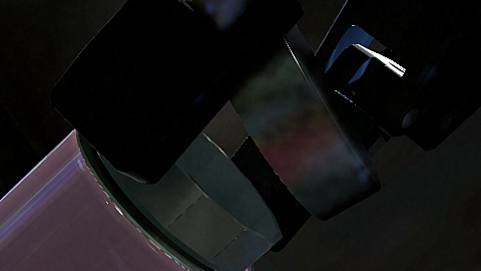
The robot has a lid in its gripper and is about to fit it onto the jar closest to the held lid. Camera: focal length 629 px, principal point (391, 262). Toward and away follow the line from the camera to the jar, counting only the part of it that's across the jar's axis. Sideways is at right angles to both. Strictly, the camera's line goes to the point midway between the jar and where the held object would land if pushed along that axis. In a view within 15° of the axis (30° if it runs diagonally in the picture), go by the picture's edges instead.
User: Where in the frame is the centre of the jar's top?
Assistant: (214, 169)
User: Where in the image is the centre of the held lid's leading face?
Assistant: (268, 120)
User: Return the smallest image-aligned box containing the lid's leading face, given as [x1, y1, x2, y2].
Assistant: [195, 13, 327, 221]
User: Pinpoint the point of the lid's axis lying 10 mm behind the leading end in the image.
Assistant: (313, 93)
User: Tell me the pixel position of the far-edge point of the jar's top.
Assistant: (228, 156)
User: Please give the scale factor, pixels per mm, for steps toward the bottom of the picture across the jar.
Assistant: 5.4
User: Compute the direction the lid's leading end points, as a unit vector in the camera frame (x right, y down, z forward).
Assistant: [-0.87, 0.48, 0.12]
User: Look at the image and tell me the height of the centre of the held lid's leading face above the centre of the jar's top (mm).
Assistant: 14.0
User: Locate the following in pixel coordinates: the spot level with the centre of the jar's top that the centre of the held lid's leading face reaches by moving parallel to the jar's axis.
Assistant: (214, 169)
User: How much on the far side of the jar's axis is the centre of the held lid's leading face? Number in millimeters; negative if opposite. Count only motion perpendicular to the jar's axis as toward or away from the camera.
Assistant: -0.1
